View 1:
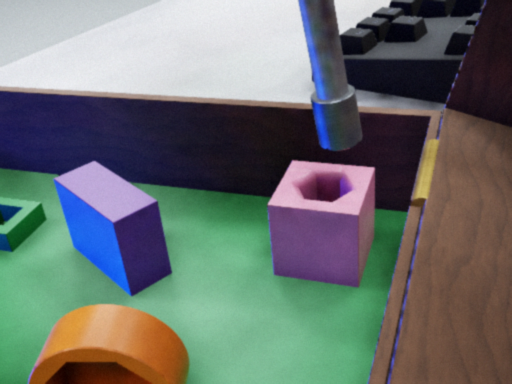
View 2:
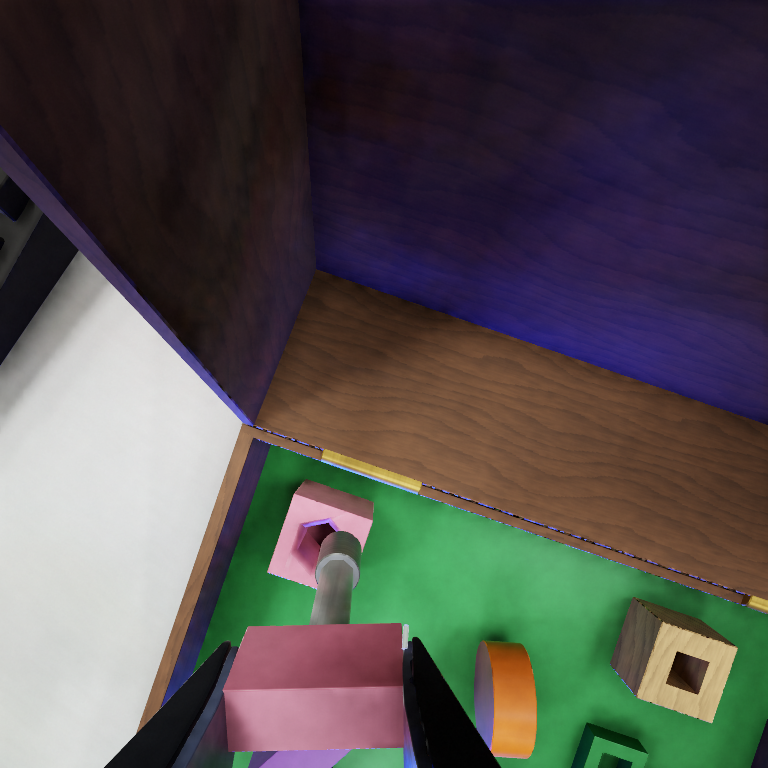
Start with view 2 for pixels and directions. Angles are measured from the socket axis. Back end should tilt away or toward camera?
toward
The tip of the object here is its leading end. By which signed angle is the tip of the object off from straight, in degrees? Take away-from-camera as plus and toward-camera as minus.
-7.6°
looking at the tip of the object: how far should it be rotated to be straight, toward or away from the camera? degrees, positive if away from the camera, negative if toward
+7.6°
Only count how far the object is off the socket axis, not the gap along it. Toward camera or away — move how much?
6.8 mm away from the camera.
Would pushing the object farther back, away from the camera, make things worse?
No
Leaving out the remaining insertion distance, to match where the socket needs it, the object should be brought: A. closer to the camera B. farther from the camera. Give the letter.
B
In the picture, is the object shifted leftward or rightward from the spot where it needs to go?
It's shifted rightward.
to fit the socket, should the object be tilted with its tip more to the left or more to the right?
right
